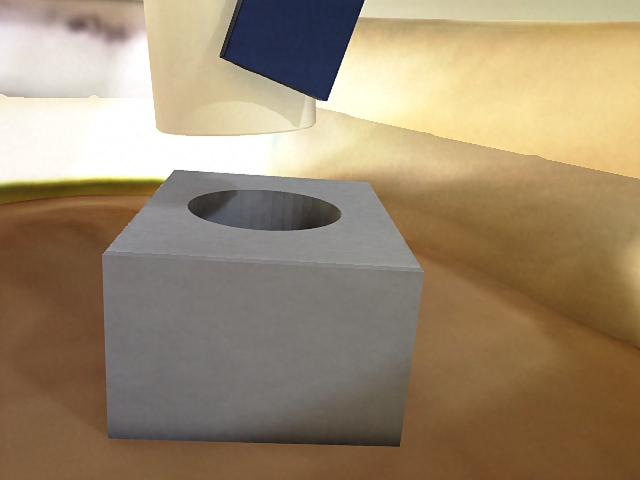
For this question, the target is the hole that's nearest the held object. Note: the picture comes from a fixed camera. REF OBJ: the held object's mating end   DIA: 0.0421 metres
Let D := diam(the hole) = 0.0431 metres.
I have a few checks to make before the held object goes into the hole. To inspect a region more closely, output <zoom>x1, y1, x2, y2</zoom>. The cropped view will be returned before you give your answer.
<zoom>0, 0, 340, 340</zoom>
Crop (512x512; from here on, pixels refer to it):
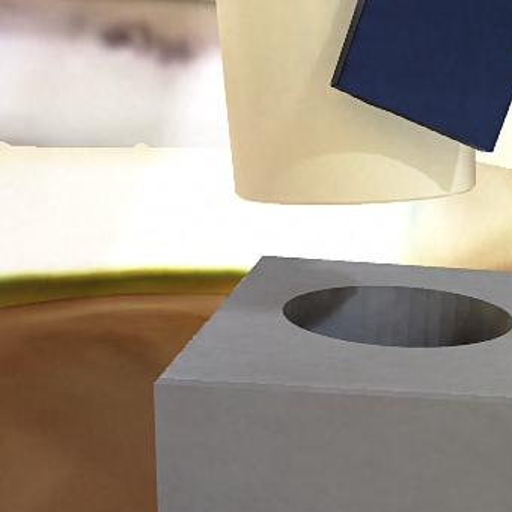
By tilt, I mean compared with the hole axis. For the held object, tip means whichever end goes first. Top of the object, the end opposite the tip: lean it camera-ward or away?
Camera-ward
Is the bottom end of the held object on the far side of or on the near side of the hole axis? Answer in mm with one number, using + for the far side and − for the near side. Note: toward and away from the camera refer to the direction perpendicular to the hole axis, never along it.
-1.6
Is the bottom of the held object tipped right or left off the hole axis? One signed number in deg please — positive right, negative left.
6
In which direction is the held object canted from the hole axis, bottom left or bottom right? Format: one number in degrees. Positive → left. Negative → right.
-6
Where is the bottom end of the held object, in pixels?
(357, 191)
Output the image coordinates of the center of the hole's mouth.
(399, 313)
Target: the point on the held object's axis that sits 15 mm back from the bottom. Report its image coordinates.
(352, 103)
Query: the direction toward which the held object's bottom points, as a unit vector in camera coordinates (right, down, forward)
[0.02, 0.96, 0.29]
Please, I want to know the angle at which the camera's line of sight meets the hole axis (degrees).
75
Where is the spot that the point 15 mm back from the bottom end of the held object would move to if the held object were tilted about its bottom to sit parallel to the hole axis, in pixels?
(360, 103)
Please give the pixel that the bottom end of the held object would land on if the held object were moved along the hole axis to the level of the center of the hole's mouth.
(353, 312)
